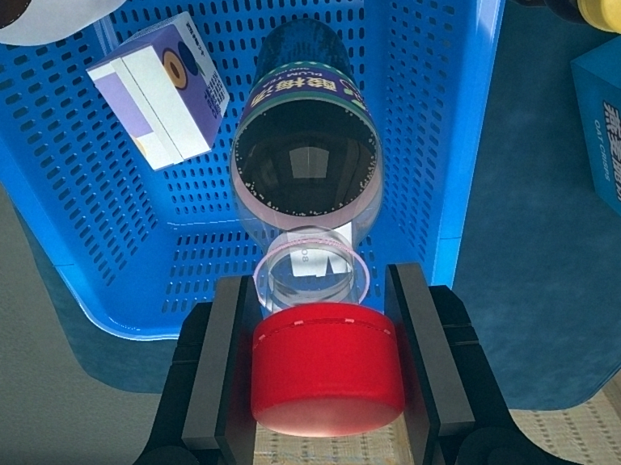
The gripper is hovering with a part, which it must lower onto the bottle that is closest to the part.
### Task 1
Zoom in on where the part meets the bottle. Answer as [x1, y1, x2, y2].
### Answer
[200, 180, 480, 460]
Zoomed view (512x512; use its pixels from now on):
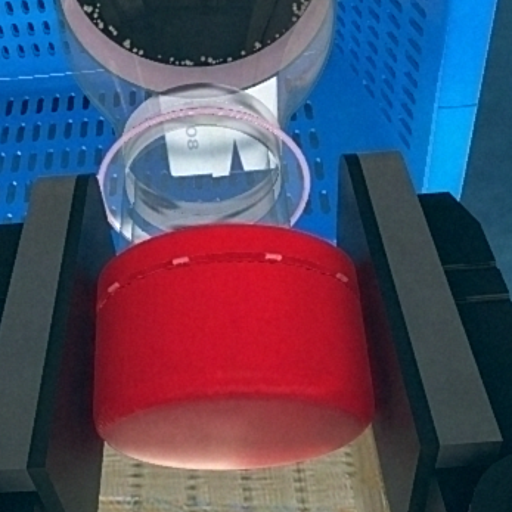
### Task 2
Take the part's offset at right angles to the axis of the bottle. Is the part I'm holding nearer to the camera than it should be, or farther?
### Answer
It's nearer than it should be.
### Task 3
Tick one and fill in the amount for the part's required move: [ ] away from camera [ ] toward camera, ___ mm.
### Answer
Away from camera, 10.6 mm
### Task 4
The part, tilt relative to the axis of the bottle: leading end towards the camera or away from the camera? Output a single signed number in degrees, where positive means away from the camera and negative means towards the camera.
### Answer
-13
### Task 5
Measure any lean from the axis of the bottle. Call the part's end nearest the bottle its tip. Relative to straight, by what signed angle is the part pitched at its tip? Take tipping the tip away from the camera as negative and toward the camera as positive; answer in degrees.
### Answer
+13°
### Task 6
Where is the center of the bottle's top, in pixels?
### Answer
(206, 277)
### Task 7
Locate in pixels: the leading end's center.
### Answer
(226, 286)
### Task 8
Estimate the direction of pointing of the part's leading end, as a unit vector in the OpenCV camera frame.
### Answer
[-0.03, -0.78, 0.63]
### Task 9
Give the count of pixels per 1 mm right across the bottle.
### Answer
7.2
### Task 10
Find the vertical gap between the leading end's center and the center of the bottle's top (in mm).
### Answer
9.8 mm
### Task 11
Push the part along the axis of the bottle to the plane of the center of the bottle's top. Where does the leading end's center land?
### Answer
(223, 224)
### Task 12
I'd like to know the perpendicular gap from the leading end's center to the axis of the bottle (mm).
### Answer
10.9 mm
